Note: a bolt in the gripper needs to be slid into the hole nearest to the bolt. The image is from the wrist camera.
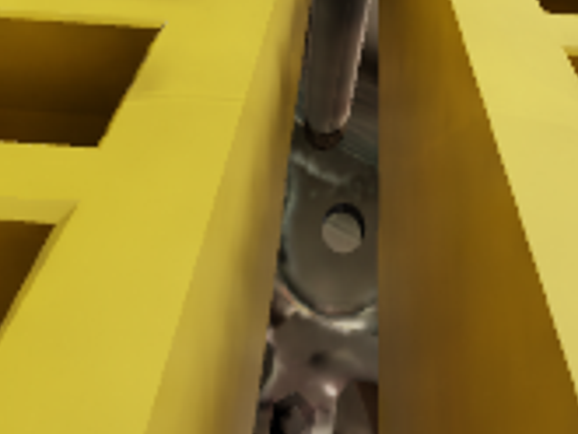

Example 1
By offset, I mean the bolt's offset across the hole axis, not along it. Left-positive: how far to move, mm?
-3.4 mm

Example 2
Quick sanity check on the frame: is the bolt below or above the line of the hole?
Above

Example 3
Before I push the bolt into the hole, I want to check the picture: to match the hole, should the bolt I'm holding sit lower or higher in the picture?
lower

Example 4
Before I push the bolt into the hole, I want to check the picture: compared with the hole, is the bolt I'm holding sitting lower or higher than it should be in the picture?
higher

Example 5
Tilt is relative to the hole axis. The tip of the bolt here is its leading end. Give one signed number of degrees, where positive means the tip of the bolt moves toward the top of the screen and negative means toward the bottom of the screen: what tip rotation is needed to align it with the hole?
5.9

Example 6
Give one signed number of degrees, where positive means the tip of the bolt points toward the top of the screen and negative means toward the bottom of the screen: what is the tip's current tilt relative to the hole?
-5.9
